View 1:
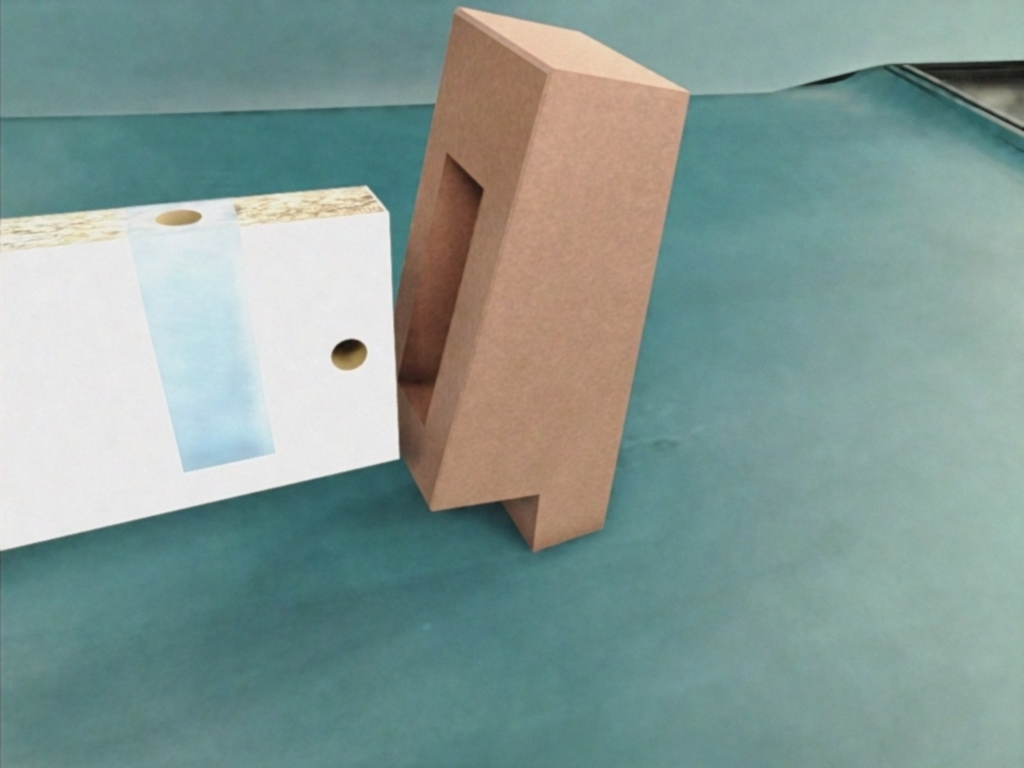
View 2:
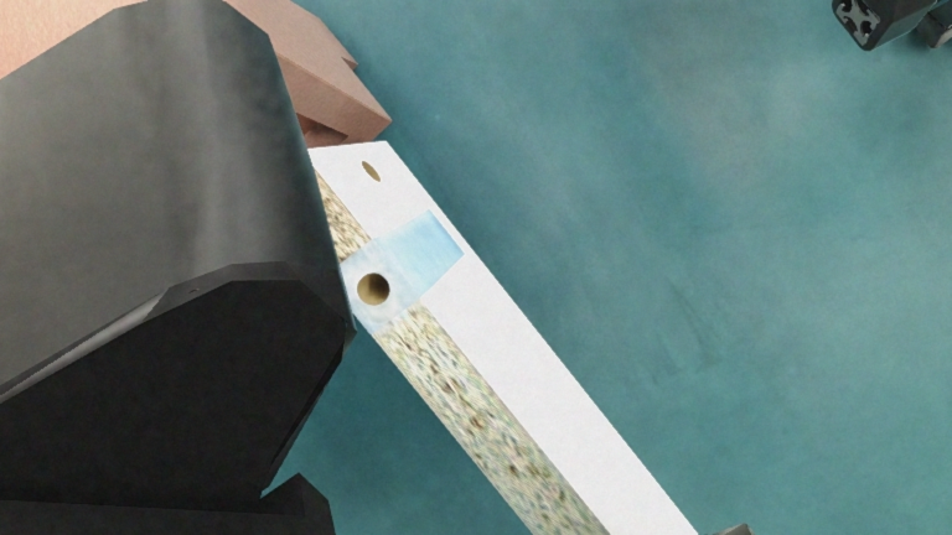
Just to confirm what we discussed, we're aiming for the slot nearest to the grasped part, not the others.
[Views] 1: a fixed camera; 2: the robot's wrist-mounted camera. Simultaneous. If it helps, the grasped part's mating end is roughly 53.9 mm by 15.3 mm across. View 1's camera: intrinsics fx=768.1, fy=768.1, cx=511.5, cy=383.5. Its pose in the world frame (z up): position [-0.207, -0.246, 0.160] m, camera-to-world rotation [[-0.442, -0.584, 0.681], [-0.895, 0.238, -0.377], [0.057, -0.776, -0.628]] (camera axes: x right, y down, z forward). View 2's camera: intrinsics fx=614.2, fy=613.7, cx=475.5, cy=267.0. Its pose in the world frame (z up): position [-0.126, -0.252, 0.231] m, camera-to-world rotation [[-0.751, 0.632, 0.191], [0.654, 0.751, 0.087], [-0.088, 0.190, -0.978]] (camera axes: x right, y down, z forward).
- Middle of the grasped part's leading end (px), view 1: (383, 329)
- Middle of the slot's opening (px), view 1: (435, 297)
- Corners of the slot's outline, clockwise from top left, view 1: (446, 151), (484, 188), (424, 427), (397, 380)
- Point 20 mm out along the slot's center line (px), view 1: (343, 297)
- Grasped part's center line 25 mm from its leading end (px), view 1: (255, 350)
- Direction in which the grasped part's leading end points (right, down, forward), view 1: [0.91, -0.19, 0.37]
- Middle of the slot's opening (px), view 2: (278, 138)
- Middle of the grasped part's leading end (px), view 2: (329, 162)
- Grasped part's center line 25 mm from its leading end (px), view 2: (389, 236)
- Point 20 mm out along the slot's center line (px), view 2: (322, 196)
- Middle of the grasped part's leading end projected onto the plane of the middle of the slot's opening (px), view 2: (301, 126)
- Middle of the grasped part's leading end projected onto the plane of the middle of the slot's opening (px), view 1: (441, 327)

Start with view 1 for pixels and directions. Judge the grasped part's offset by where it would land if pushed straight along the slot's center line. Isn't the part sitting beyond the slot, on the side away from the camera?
No

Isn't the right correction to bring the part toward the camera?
No

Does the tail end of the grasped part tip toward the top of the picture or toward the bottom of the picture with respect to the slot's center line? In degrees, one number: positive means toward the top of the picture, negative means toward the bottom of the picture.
-7.8

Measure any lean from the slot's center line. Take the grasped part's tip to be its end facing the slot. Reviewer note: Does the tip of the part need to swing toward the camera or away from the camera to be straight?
The tip needs to swing 7.6° away from the camera.

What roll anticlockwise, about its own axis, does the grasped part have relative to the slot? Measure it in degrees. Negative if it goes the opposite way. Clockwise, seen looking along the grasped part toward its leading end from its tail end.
6.5
